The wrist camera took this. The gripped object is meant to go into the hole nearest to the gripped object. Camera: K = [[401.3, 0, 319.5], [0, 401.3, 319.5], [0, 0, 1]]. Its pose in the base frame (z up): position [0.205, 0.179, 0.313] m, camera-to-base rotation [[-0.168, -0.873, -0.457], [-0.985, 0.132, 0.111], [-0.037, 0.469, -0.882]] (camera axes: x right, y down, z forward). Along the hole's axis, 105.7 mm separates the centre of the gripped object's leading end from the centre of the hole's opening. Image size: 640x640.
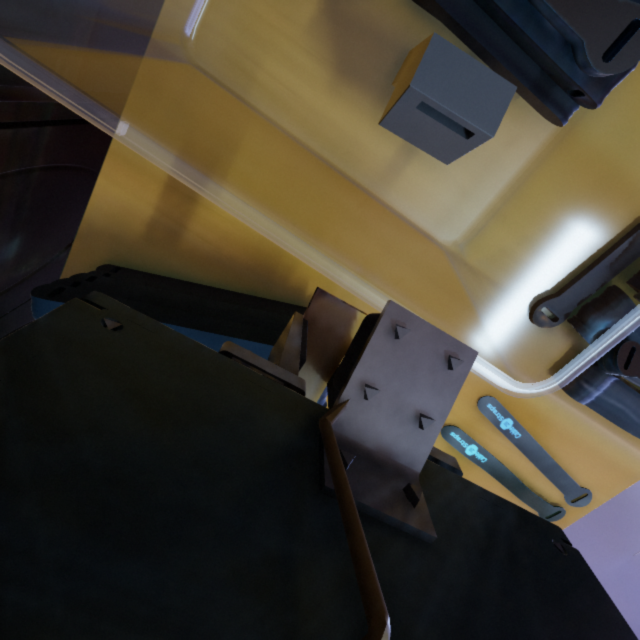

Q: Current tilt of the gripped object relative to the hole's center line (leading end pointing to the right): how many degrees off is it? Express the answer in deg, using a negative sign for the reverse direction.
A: +3
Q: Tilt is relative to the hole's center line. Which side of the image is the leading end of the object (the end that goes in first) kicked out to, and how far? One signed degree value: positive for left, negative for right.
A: -3°
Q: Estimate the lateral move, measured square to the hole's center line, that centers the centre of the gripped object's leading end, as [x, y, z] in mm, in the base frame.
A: [-12.3, -5.5, -13.5]
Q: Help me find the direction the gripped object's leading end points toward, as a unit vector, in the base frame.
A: [0.77, -0.58, -0.25]
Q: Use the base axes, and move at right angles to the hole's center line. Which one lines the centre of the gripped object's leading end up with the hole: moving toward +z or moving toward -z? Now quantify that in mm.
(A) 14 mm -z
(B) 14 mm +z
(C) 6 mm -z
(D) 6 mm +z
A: A
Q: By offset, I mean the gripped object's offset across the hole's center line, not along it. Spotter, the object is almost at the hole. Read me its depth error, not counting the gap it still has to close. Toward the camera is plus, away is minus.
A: +17 mm
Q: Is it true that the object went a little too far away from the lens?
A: No
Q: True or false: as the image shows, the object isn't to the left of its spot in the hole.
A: False
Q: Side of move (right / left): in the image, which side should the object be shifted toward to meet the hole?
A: Right
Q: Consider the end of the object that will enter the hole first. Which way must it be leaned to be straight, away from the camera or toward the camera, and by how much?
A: Away from the camera, 11°
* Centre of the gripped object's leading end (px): (343, 299)
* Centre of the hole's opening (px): (445, 120)
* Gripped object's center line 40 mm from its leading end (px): (305, 371)
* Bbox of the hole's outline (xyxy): [415, 100, 475, 139]
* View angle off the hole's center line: 60 deg
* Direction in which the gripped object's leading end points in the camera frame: [0.45, -0.87, -0.19]
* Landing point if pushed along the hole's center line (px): (439, 95)
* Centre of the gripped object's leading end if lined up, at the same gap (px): (357, 308)
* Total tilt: 11 deg
